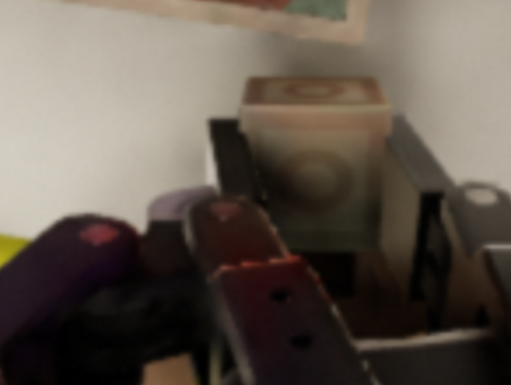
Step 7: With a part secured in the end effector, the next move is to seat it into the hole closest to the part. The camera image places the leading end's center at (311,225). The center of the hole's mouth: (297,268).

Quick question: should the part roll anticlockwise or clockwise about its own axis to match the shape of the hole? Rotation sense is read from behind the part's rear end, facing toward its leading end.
Anticlockwise
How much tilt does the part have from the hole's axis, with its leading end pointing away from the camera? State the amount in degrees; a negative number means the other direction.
1
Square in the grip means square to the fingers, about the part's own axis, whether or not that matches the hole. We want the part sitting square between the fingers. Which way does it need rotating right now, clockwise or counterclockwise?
It needs rotating counterclockwise, by 9°.
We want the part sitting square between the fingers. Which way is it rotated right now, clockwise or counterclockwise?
Right now it's rotated clockwise, by 9°.
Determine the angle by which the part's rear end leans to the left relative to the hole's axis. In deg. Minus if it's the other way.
0
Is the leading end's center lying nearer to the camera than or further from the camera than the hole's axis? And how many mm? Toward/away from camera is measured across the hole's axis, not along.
8.0 mm further
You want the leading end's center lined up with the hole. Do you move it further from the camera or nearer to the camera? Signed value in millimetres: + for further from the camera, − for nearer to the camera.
-8.0
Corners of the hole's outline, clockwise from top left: (221,243), (356,238), (385,295), (227,302)
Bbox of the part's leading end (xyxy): [238, 201, 386, 252]
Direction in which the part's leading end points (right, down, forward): [0.04, 0.98, 0.19]
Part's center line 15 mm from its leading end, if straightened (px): (312,156)
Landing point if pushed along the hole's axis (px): (310,253)
